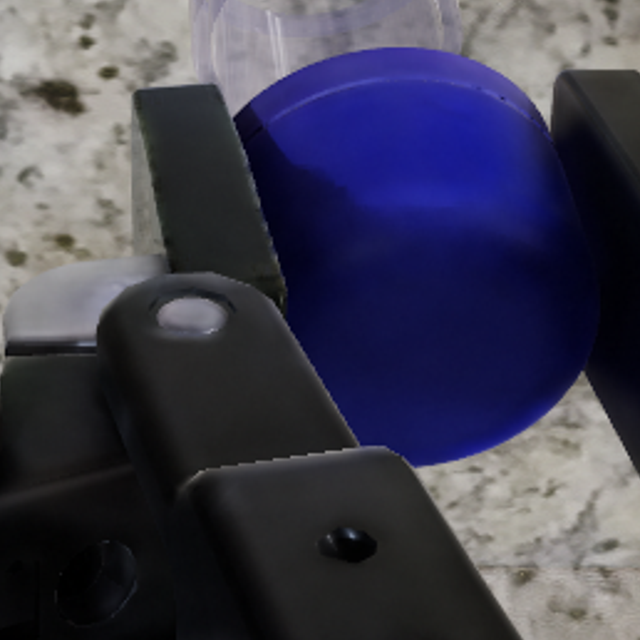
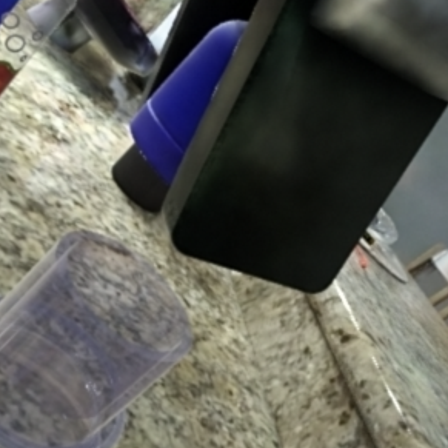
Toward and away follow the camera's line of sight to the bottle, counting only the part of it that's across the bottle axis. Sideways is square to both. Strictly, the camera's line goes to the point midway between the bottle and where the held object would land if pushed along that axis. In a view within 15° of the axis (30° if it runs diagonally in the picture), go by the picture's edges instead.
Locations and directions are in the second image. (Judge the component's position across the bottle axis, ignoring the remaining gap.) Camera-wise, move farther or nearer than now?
Nearer
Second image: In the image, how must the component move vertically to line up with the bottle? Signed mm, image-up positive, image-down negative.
-1.4 mm
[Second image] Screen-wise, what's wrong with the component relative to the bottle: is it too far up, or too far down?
It's too far up on the screen.
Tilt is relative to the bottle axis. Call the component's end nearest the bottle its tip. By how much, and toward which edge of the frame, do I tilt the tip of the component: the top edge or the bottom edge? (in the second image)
3° toward the top edge
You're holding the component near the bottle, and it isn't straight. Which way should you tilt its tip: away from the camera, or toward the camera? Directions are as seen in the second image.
away
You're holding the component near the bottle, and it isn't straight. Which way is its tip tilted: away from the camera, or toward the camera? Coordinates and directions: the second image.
toward
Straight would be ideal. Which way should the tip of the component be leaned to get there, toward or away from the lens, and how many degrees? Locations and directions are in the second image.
Away from the lens, 3°
